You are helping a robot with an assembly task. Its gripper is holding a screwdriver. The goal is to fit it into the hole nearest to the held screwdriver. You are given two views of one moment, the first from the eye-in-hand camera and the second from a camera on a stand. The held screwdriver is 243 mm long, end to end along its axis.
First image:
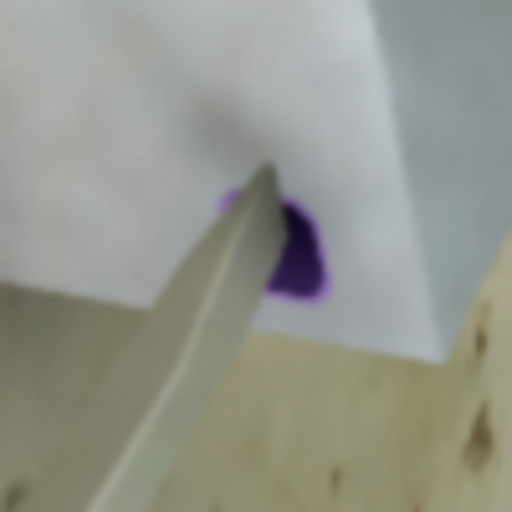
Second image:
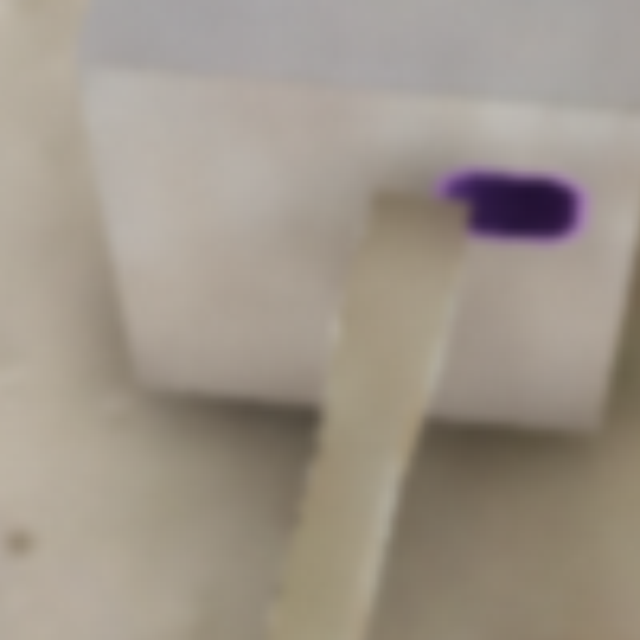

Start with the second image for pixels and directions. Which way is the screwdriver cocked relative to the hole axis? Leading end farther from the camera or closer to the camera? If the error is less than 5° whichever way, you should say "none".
none
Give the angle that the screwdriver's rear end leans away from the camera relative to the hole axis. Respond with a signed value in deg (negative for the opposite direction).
-2
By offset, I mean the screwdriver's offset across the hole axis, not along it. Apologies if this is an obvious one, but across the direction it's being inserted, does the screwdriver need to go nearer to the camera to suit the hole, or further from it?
further
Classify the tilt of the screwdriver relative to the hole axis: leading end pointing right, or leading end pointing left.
Right
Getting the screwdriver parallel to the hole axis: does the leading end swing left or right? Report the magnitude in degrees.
Left, 5°
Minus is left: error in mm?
-7.0 mm
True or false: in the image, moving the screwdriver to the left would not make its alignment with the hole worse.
False
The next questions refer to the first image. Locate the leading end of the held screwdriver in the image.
(276, 201)
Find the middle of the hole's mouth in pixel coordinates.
(275, 247)
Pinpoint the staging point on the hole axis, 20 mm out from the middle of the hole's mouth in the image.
(177, 413)
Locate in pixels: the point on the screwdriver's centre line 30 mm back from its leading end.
(125, 441)
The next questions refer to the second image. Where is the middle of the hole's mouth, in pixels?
(511, 207)
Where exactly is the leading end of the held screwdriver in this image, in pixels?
(423, 199)
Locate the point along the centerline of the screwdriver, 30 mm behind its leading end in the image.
(342, 528)
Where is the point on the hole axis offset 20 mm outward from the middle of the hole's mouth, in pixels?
(490, 423)
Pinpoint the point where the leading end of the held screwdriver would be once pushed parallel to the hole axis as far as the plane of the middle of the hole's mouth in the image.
(425, 182)
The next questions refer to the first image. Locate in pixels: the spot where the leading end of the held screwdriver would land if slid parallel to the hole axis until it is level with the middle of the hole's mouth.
(284, 188)
